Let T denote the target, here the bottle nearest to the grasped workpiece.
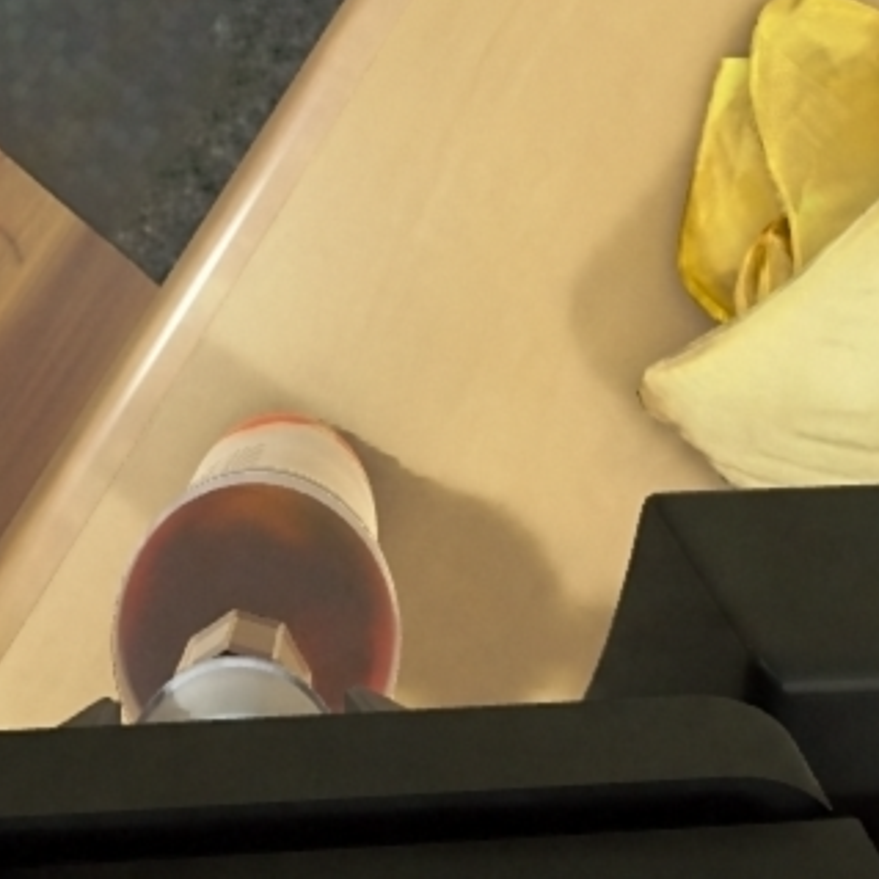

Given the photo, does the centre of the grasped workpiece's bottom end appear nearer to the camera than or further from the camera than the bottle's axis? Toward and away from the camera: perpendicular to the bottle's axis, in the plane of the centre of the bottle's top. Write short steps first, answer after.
Leading end at [234, 789], bottle at [233, 723]
Gap along the axis ≈ 42.9 mm
Pushed straight on, it lands at [257, 681]
Its miss has a component of 48.3 px nearer to the camera
Scale that way ≈ 6.54 px/mm
Offset = 48.3 / 6.54 = 7.4 mm
Answer: nearer

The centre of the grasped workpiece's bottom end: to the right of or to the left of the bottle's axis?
right

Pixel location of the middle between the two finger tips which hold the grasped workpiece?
[225, 724]

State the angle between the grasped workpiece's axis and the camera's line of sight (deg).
19
